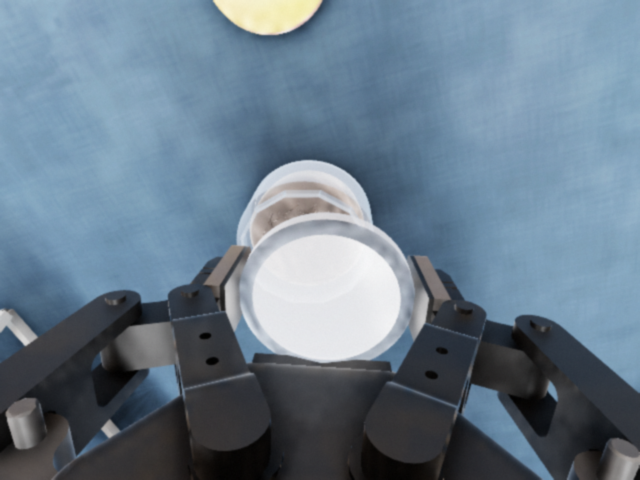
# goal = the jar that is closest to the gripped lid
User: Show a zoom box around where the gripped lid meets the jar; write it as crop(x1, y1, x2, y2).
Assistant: crop(180, 80, 480, 380)
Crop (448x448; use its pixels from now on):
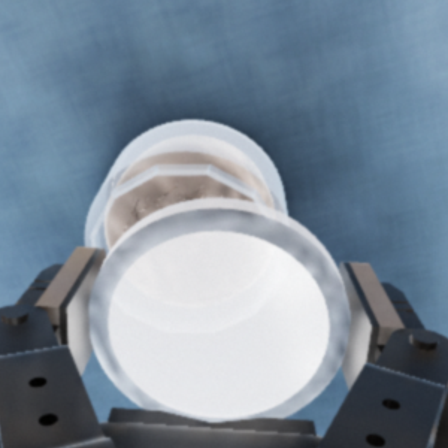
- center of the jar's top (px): (186, 258)
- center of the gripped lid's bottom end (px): (218, 315)
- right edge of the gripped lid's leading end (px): (343, 330)
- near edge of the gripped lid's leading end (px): (234, 198)
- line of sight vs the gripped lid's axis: 32°
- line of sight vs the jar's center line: 31°
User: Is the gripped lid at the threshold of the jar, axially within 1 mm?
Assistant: no
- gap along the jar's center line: 26.4 mm
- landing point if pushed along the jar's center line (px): (222, 259)
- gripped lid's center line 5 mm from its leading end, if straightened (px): (218, 328)
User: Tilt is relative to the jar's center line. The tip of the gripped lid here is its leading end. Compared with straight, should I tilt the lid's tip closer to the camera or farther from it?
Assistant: Closer to the camera.
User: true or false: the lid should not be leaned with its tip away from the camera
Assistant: true
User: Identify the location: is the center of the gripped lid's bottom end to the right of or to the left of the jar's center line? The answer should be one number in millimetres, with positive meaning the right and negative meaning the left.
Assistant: 10.2
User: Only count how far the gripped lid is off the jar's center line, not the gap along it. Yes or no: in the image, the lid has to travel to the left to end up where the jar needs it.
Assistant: Yes
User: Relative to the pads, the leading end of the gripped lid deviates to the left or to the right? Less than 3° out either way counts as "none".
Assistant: none
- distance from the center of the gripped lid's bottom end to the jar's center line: 10.3 mm
